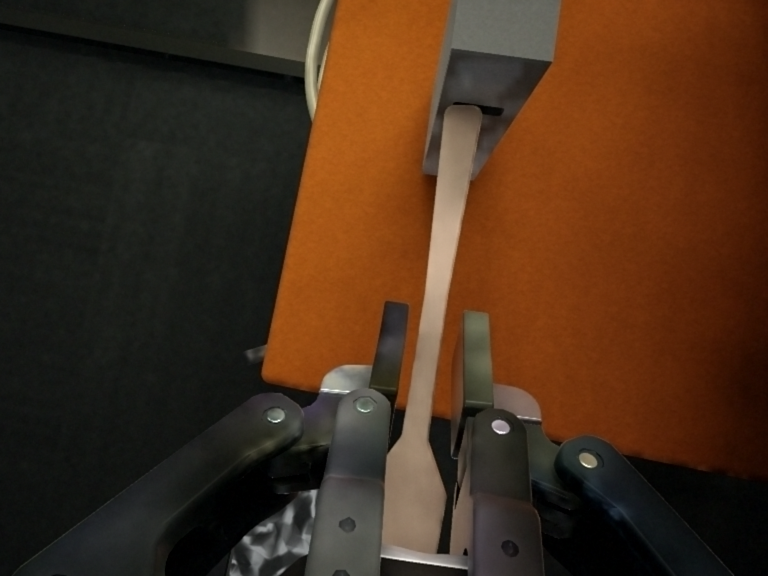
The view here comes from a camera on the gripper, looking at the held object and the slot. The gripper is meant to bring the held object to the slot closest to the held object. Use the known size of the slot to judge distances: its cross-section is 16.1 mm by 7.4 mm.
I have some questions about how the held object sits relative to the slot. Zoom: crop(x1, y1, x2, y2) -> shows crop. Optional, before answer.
crop(370, 90, 530, 250)
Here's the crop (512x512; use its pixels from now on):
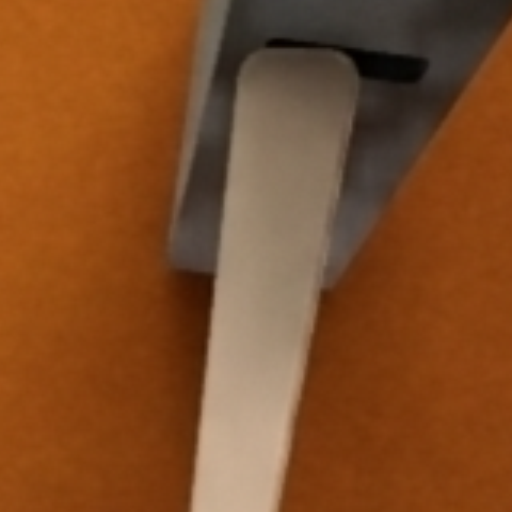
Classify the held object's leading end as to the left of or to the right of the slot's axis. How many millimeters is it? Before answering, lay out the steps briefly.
Leading end at (302,51), slot at (344,61)
Gap along the axis ≈ 0.3 mm
Pushed straight in, it lands at (302,49)
Its miss has a component of 42.6 px left
Scale that way ≈ 10.26 px/mm
Offset = 42.6 / 10.26 = 4.2 mm
Answer: left, 4.2 mm
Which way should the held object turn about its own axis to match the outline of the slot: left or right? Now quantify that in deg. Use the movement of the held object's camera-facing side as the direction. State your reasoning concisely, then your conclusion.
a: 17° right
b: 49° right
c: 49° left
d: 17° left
Across its leading end, its midline runs from (248,50) to (357,53)
Matched to the slot, that would run from (247,43) to (357,60)
So it's rolled about 17° left
Answer: a
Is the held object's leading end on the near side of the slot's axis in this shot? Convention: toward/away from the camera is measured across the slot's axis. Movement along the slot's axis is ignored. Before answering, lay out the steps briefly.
Leading end at (302,51), slot at (344,61)
Gap along the axis ≈ 0.3 mm
Pushed straight in, it lands at (302,49)
Its miss has a component of 8.0 px to the near side
Scale that way ≈ 3.83 px/mm
Offset = 8.0 / 3.83 = 2.1 mm
Answer: yes
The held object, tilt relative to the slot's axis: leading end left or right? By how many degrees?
right, 1°
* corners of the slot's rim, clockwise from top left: (267,36), (433,58), (417,85), (258,63)
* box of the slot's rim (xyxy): [258, 36, 433, 85]
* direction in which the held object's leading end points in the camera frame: [0.15, -0.99, 0.05]
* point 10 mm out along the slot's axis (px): (330,161)
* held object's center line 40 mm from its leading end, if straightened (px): (246,456)
